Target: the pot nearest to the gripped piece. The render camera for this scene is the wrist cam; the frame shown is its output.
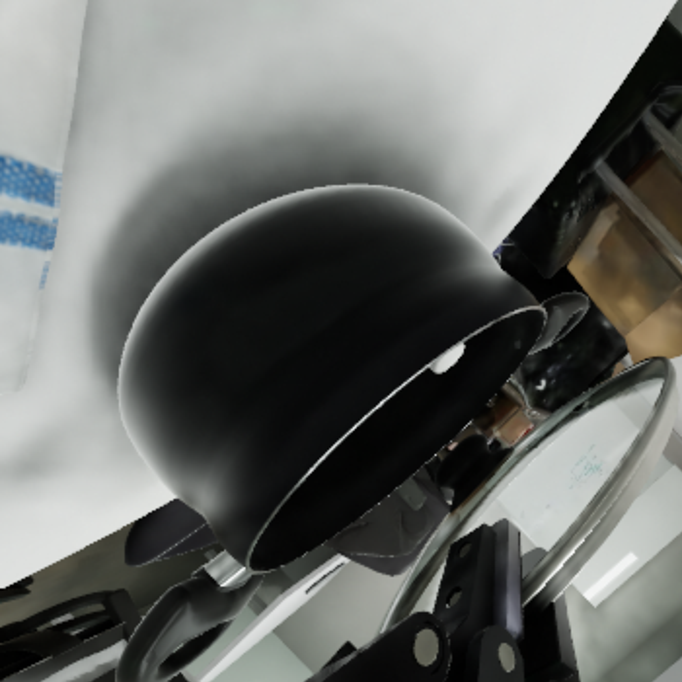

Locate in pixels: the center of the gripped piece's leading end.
[451, 450]
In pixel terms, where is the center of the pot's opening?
[424, 440]
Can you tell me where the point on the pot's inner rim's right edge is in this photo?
[538, 338]
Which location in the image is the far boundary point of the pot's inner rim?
[438, 452]
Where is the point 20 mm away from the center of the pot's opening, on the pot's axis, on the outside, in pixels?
[443, 460]
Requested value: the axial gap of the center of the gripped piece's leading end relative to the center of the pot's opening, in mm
21.1 mm
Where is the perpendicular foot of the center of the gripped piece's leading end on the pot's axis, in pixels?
[444, 461]
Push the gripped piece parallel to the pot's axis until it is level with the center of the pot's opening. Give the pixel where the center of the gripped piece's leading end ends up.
[429, 427]
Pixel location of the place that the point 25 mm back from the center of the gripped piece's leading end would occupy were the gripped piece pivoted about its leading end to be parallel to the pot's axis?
[477, 478]
